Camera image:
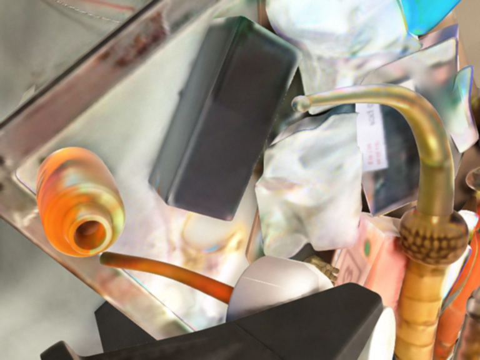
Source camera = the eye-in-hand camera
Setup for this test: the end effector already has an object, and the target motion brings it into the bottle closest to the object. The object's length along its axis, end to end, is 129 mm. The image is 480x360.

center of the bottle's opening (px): (90, 234)
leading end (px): (105, 258)
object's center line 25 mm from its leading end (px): (139, 268)
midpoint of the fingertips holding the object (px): (371, 316)
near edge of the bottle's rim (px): (86, 221)
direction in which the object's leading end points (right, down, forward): [-0.79, -0.06, 0.61]
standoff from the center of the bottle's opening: 11.7 mm
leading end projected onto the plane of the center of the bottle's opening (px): (101, 248)
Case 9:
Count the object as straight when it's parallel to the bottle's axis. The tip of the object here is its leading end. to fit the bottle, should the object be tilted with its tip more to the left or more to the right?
right
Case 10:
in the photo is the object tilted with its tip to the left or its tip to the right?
left
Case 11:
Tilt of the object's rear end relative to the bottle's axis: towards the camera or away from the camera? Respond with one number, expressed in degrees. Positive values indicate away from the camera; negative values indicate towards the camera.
-3
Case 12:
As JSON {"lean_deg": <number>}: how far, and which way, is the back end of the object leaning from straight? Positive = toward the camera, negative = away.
{"lean_deg": 3}
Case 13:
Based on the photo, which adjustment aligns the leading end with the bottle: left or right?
left
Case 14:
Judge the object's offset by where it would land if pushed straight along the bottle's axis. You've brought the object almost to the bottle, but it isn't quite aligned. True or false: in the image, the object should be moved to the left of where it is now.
True
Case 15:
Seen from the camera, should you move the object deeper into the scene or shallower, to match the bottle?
Shallower
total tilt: 28°
